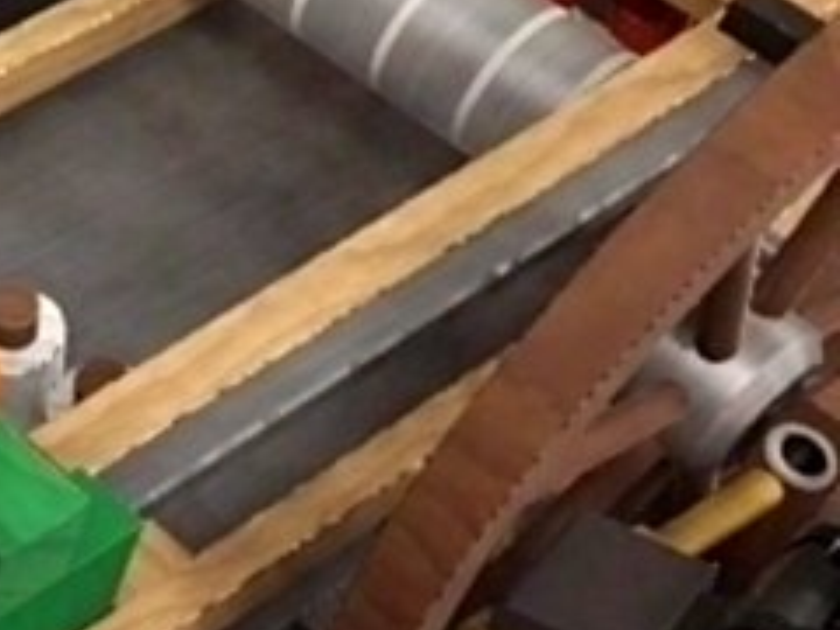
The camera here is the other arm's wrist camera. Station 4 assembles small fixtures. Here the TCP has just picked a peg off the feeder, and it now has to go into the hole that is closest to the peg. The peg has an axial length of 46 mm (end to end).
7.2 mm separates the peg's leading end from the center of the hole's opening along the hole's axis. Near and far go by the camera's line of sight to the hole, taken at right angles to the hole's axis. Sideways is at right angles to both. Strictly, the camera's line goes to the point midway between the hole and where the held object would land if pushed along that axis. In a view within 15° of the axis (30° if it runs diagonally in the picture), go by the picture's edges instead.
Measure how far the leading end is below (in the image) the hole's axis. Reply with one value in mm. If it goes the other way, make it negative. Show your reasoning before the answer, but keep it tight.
Leading end at (770, 483), hole at (801, 456)
Gap along the axis ≈ 7.2 mm
Pushed straight in, it lands at (804, 457)
Its miss has a component of 2.3 px toward the bottom of the picture
Scale that way ≈ 8.52 px/mm
Offset = 2.3 / 8.52 = 0.3 mm
=> 0.3
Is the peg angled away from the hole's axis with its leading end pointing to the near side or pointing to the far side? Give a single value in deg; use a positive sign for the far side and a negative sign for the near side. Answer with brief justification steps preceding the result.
If it were straight, the peg would be seen about 44° from end-on
It's seen about 53° from end-on
Its back end leans 53 - 44 = 9° to the far side, so its leading end points to the near side
=> -9
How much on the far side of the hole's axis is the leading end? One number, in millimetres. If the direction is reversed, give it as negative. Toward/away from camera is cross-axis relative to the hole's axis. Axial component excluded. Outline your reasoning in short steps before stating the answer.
Leading end at (770, 483), hole at (801, 456)
Gap along the axis ≈ 7.2 mm
Pushed straight in, it lands at (804, 457)
Its miss has a component of 1.9 px to the near side
Scale that way ≈ 6.31 px/mm
Offset = 1.9 / 6.31 = 0.3 mm
=> -0.3
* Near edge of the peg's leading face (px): (780, 475)
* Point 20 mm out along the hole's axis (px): (703, 531)
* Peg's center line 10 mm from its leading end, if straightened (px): (720, 521)
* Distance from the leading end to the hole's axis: 0.4 mm
